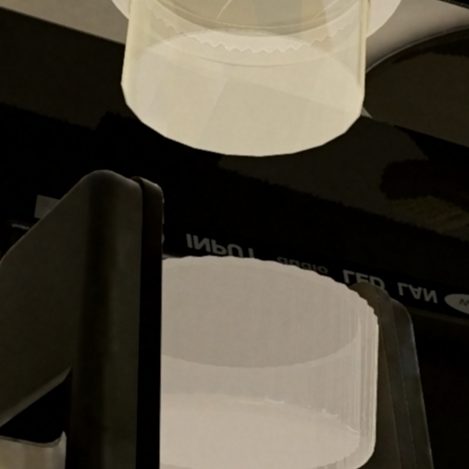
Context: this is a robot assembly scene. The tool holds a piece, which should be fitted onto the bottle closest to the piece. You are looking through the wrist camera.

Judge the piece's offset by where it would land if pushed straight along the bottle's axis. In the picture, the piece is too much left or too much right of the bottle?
Too much right
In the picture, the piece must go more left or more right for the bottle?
More left
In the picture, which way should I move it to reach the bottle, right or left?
left
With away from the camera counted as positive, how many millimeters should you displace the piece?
-7 mm
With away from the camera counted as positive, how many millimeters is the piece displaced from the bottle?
7 mm
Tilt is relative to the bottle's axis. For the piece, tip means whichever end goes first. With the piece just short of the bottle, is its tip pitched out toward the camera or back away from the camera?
Back away from the camera
